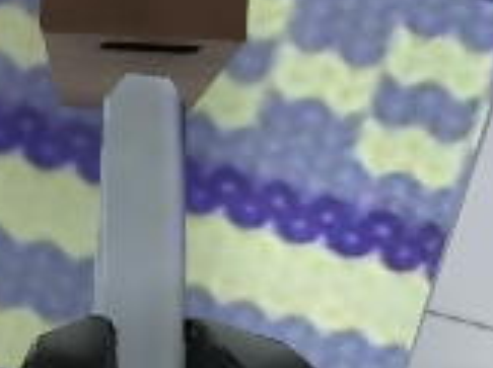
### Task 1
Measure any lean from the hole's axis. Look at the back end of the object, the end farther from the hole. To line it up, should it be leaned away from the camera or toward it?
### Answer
Away

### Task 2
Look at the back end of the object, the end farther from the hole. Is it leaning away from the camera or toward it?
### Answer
Toward it

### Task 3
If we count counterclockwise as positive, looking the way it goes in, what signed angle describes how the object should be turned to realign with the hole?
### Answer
12°

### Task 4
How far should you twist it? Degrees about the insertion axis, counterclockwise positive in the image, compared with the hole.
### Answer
+12

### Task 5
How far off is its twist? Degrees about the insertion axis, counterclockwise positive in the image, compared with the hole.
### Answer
-12

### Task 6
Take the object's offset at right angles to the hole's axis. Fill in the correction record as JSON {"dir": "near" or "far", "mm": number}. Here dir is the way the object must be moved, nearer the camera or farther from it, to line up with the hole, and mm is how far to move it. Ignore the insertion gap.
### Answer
{"dir": "near", "mm": 3}

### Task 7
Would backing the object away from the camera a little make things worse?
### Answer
Yes

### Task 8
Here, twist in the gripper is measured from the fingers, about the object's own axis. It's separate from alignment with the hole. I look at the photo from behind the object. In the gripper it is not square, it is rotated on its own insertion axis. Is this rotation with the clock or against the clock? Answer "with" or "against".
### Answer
with

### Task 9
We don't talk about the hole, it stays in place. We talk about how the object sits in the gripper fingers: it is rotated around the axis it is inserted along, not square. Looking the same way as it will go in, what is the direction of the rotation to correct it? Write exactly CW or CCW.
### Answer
CCW

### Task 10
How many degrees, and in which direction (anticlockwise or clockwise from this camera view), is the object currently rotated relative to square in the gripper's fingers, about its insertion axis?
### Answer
11°, clockwise
